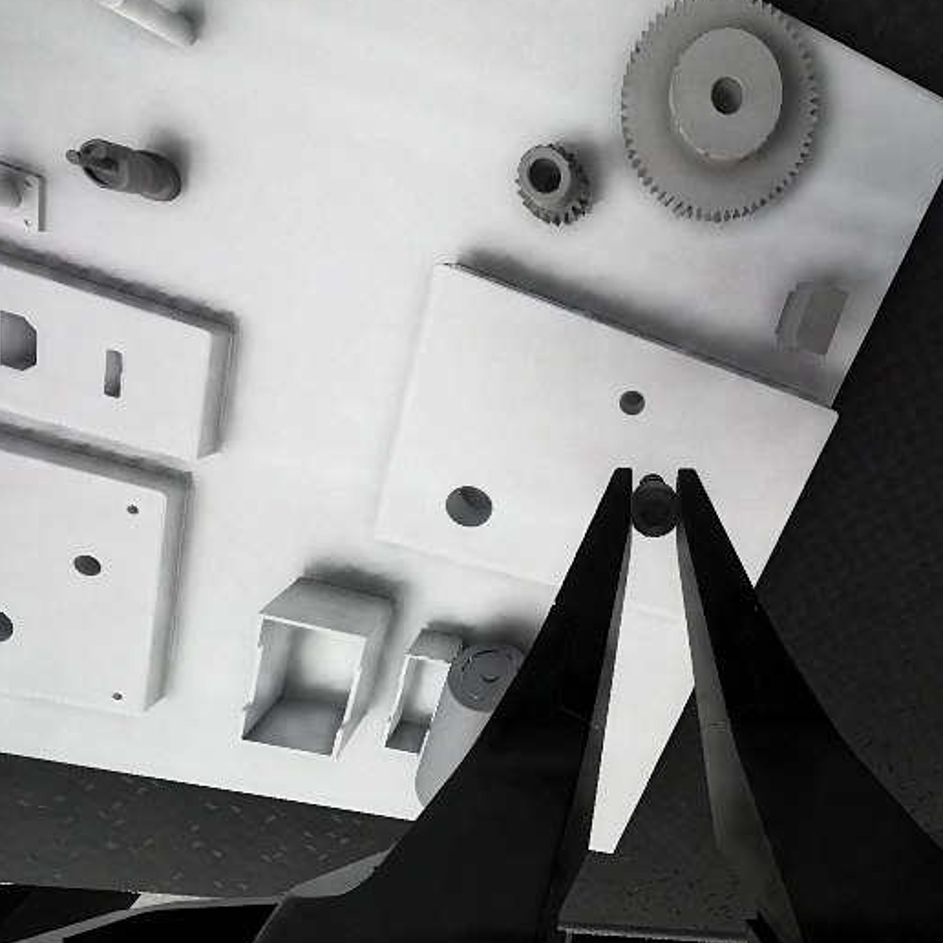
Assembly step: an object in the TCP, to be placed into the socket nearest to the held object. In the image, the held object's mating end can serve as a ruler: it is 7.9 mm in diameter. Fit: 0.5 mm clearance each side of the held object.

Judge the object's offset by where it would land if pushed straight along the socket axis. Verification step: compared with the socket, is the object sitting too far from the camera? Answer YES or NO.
YES
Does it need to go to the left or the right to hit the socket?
left
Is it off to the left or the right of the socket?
right
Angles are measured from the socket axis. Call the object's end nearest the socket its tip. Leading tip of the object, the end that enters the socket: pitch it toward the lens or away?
Toward the lens
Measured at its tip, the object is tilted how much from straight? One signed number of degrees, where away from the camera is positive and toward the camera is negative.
+12.5°
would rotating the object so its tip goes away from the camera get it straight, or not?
no
